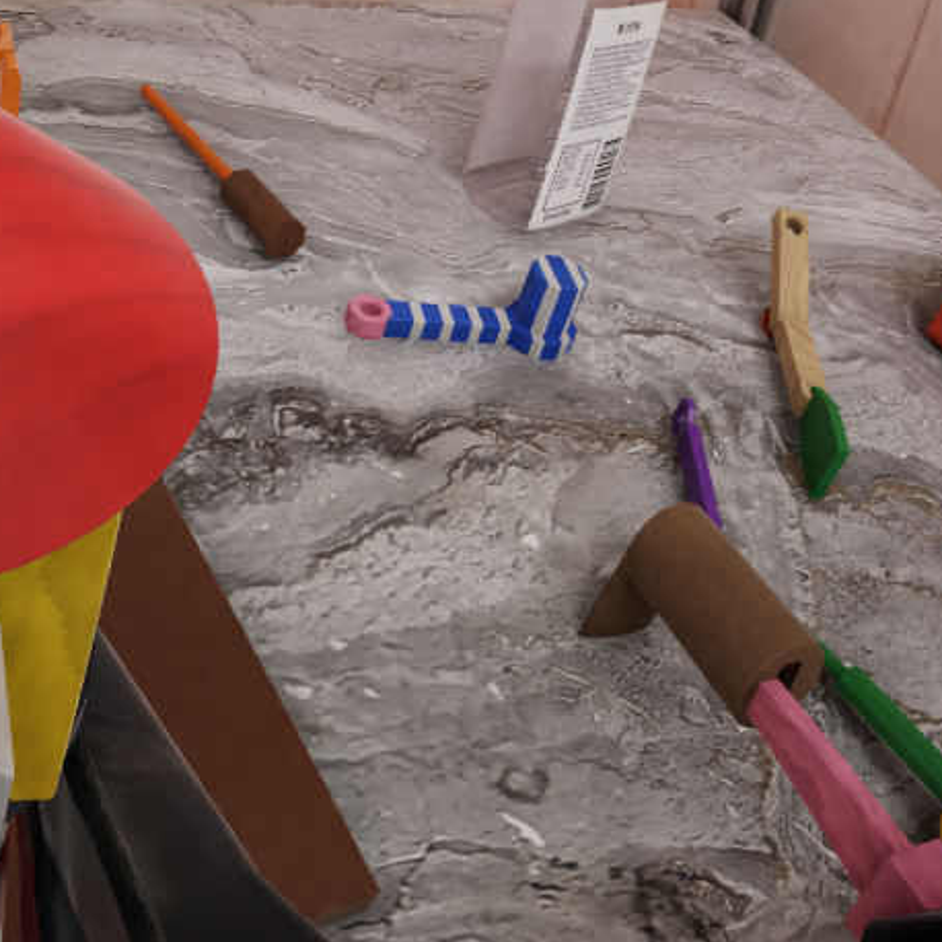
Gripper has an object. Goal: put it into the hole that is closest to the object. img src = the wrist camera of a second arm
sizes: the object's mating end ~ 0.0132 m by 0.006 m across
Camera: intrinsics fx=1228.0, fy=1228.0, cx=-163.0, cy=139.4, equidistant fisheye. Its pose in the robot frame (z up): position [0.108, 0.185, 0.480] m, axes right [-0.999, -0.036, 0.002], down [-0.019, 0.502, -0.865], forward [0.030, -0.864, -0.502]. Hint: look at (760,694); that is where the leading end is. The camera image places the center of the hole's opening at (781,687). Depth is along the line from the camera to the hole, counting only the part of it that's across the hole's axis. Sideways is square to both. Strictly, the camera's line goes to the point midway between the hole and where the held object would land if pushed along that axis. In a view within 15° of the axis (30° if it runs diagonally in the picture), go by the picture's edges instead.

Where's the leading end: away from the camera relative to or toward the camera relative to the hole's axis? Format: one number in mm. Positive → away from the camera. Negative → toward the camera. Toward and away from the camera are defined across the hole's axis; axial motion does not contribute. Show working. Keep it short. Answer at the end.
Leading end at (760,694), hole at (781,687)
Gap along the axis ≈ 0.3 mm
Pushed straight in, it lands at (760,693)
Its miss has a component of 9.6 px toward the camera
Scale that way ≈ 2.01 px/mm
Offset = 9.6 / 2.01 = 4.8 mm
Answer: -4.8
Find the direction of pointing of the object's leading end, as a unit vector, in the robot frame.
[-0.03, -0.98, -0.22]
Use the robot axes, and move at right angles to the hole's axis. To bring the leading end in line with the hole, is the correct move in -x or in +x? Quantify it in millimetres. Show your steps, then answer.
Move down in the image ≈ -4.7 mm, along [0.66, 0.15, -0.74]
Move away from the camera ≈ 4.8 mm, along [-0.76, 0.13, -0.64]
x: -4.7 × 0.66 + 4.8 × -0.76 = -6.8 mm
Answer: -x, 6.8 mm
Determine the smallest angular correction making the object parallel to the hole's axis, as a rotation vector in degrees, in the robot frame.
[-1, 0, 2]
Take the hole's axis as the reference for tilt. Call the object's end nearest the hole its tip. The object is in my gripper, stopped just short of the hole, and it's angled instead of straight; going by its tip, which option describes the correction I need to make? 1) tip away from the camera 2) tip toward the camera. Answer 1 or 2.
2
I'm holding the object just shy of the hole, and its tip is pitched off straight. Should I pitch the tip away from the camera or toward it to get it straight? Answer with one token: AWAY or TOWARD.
TOWARD
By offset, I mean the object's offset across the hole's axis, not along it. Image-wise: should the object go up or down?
Up
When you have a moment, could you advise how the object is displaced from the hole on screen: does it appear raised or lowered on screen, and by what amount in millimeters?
Lowered, 4.7 mm
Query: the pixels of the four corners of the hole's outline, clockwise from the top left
(782,665), (804,660), (780,707), (758,713)
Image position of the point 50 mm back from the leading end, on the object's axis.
(869,845)
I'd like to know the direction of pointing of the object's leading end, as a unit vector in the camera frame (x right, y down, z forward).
[0.06, -0.30, 0.95]
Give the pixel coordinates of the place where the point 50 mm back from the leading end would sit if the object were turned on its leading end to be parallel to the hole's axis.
(871,846)
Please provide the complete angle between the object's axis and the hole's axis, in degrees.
2 degrees
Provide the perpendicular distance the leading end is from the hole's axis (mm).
6.7 mm
